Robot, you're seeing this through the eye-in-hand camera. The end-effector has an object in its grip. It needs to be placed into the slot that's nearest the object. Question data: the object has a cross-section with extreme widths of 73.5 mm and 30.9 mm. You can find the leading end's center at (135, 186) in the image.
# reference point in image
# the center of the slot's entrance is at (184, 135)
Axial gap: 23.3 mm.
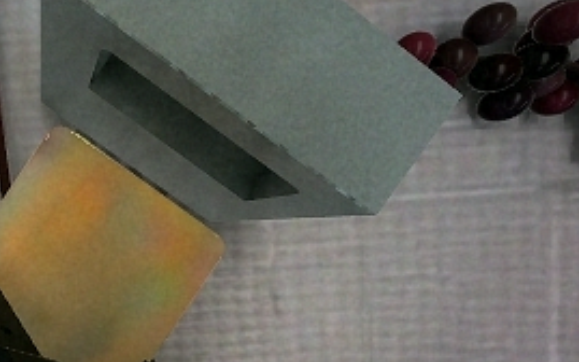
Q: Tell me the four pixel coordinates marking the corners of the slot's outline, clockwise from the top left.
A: (102, 45), (303, 193), (244, 201), (87, 88)
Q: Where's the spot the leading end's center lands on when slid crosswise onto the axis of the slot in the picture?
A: (146, 190)
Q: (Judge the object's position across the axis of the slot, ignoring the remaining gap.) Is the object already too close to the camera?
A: No
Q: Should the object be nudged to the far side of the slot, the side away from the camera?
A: No
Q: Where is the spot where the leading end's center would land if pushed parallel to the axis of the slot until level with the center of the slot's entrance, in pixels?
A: (172, 133)
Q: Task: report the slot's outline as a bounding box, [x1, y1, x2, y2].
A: [87, 45, 303, 201]
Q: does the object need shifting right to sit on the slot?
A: yes
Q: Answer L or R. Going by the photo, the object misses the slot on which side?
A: L
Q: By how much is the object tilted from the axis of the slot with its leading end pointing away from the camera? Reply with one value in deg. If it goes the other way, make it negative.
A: 1
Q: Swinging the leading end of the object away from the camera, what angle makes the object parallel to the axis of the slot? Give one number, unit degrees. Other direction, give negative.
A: -1
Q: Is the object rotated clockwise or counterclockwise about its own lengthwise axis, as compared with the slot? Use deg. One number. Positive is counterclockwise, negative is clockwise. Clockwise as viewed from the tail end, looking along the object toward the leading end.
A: -2
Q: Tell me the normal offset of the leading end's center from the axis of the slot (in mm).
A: 6.3 mm
